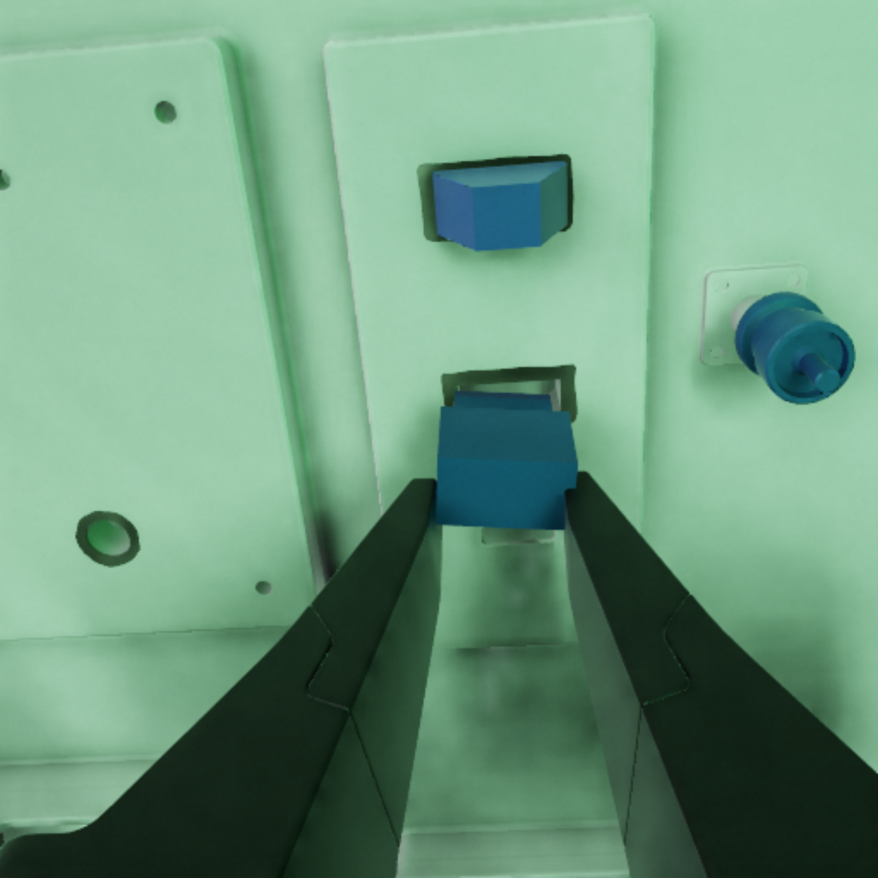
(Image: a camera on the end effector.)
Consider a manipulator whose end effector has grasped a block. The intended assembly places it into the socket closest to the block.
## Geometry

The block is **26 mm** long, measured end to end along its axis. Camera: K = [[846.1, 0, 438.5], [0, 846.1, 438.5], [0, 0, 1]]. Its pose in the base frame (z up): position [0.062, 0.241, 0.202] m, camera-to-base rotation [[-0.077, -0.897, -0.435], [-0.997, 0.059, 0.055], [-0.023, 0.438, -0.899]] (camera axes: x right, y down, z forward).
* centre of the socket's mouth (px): [510, 408]
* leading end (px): [501, 412]
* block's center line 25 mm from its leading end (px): [504, 489]
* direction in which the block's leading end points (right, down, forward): [0.04, -0.50, 0.87]
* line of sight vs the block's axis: 28°
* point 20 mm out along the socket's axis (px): [516, 459]
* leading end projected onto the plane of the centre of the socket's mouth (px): [500, 407]
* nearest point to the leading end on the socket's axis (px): [510, 413]
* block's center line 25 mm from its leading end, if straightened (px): [508, 480]
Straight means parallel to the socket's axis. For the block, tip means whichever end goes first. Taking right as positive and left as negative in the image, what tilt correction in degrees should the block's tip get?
-2°
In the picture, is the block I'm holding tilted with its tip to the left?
No
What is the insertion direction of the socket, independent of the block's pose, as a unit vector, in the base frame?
[0.00, 0.00, -1.00]
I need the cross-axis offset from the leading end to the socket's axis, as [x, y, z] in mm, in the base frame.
[-0.3, -1.7, 0.0]
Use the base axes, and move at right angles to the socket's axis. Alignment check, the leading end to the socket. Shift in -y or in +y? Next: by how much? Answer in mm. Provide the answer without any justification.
-y, 2 mm
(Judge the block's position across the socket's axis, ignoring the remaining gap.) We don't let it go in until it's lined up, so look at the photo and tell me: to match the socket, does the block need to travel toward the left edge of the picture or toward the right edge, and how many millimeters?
Toward the right edge, 2 mm
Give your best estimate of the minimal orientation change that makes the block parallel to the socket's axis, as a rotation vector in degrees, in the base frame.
[1, 4, 0]
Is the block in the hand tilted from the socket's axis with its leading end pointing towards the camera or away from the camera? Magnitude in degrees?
towards, 4°
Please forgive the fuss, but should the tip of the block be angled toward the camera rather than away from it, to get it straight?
No
